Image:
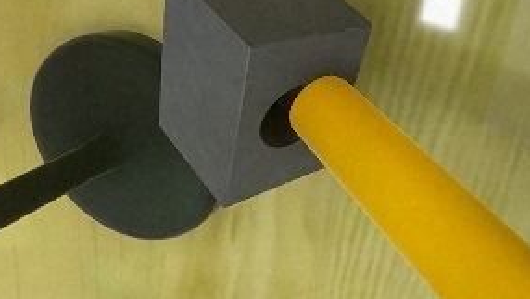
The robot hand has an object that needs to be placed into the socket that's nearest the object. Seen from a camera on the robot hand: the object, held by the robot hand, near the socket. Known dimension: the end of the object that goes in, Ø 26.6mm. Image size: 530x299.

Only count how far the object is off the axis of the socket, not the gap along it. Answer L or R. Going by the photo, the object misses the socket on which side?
R
